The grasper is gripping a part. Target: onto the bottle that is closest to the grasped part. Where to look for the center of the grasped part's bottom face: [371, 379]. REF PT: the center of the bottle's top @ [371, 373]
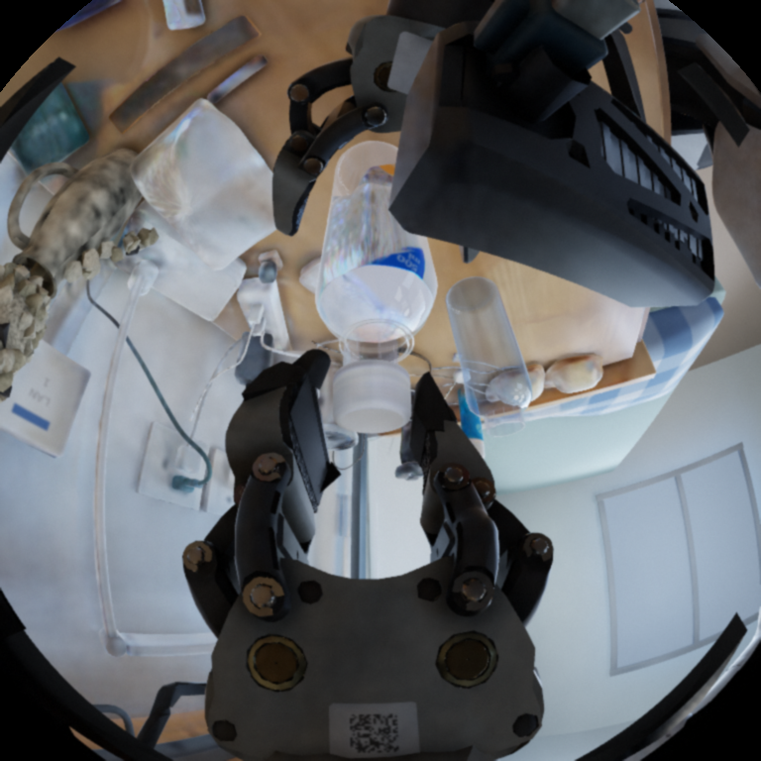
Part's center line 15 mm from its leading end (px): [372, 415]
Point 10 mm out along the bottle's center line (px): [371, 394]
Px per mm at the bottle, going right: 2.4
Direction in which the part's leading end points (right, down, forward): [-0.03, -0.87, 0.49]

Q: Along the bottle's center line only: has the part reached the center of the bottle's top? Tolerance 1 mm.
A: No
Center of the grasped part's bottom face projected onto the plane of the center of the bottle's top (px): [371, 364]
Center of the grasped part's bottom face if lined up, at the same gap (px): [371, 388]
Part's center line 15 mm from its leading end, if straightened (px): [372, 414]

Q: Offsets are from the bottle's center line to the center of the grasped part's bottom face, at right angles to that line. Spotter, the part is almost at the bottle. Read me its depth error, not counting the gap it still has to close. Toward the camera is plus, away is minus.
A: +7.1 mm

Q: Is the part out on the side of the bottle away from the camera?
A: No

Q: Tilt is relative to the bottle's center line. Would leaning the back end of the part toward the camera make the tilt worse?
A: No

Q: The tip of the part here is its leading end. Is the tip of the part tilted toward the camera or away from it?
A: toward
